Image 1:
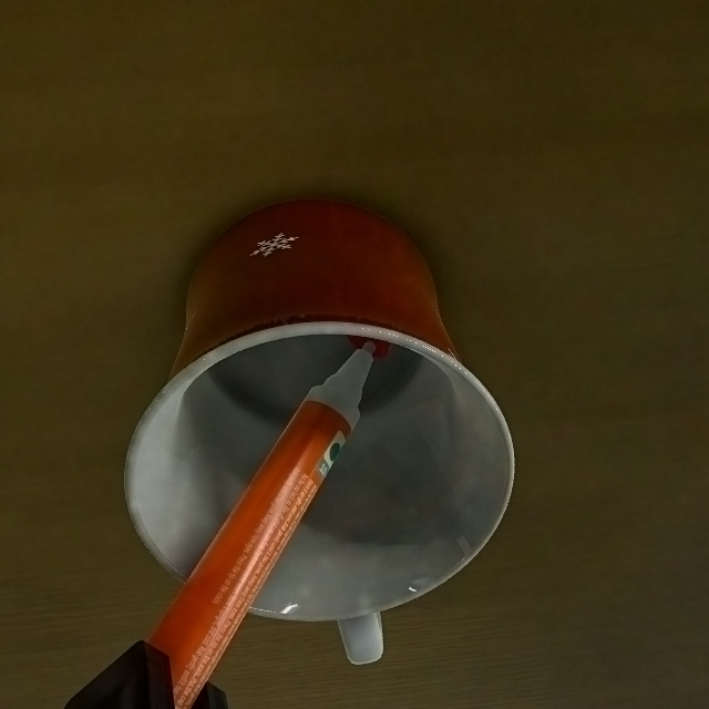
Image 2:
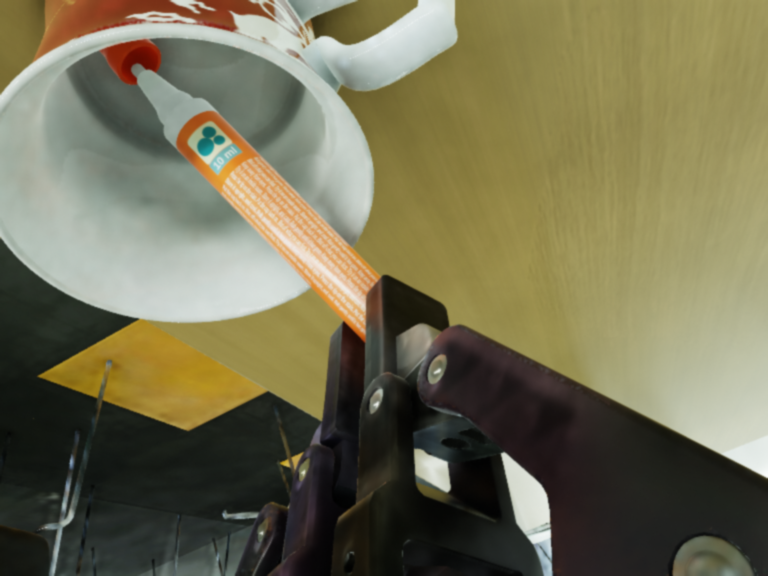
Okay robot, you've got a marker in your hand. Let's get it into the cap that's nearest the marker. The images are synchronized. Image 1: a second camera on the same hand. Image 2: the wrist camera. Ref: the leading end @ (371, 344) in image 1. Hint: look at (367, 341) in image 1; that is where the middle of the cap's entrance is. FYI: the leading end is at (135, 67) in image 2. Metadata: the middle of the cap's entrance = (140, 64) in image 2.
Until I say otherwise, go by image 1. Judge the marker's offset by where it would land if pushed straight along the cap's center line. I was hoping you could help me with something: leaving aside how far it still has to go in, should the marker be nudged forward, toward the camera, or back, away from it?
back
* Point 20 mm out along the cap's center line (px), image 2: (182, 108)
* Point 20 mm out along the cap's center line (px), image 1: (336, 387)
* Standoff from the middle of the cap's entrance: 2 mm
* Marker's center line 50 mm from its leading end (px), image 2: (243, 177)
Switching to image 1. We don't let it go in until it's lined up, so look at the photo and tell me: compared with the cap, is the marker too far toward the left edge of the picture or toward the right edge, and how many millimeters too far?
Toward the right edge, 2 mm
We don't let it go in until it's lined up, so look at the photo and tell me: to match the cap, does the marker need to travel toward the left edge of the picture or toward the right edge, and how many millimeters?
Toward the left edge, 2 mm
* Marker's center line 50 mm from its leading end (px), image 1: (291, 474)
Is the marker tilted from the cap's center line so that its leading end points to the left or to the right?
Left
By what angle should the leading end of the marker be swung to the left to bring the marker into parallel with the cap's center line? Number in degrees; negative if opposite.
-2
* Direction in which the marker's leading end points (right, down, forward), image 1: [0.45, -0.72, 0.53]
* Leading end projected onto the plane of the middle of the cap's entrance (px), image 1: (373, 340)
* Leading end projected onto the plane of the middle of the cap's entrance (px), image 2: (131, 63)
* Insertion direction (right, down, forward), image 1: [0.48, -0.71, 0.52]
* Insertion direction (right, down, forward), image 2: [-0.70, -0.71, 0.08]
